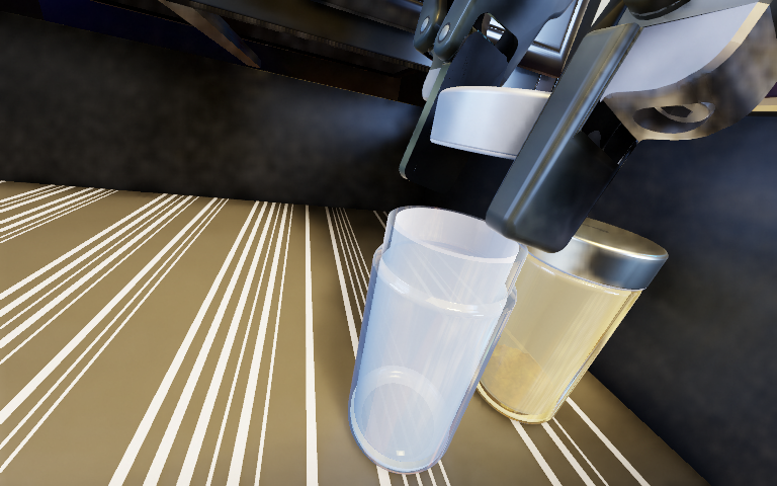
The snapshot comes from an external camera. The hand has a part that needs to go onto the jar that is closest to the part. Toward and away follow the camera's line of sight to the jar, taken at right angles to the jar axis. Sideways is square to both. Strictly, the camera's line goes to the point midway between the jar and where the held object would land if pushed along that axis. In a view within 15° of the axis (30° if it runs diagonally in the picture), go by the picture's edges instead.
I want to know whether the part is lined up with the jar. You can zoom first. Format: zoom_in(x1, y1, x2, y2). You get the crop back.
zoom_in(300, 50, 680, 430)
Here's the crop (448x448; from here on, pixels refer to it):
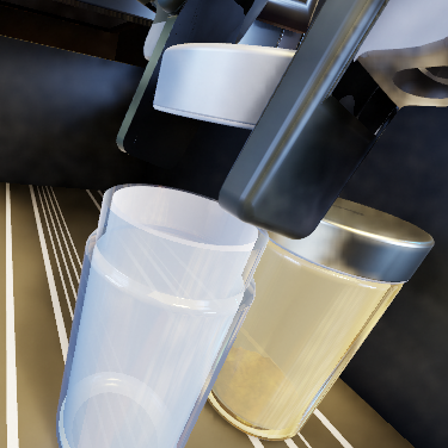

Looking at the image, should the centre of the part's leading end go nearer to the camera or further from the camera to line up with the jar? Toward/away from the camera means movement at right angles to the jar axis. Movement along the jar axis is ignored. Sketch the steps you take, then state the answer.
Bottom at (242, 122), jar at (170, 251)
Gap along the axis ≈ 32.8 mm
Pushed straight on, it lands at (201, 240)
Its miss has a component of 19.1 px further from the camera
Scale that way ≈ 1.47 px/mm
Offset = 19.1 / 1.47 = 13.0 mm
Final answer: nearer

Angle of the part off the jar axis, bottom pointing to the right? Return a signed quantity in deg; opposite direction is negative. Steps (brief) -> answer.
Bottom at (242, 122)
10 mm back along its center line: (257, 77)
If it were straight, that would be at (258, 78)
The difference has a component of 1.0 px to the left
At about 4.62 px/mm, that's 1.0 / 4.62 = 0.2 mm
Its rear end leans asin(0.2 / 10) = 1° that way, so its bottom points to the right
Final answer: 1
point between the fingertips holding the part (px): (186, 190)
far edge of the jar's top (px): (182, 224)
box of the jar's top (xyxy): [91, 216, 256, 304]
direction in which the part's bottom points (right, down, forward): [-0.15, 0.90, 0.42]
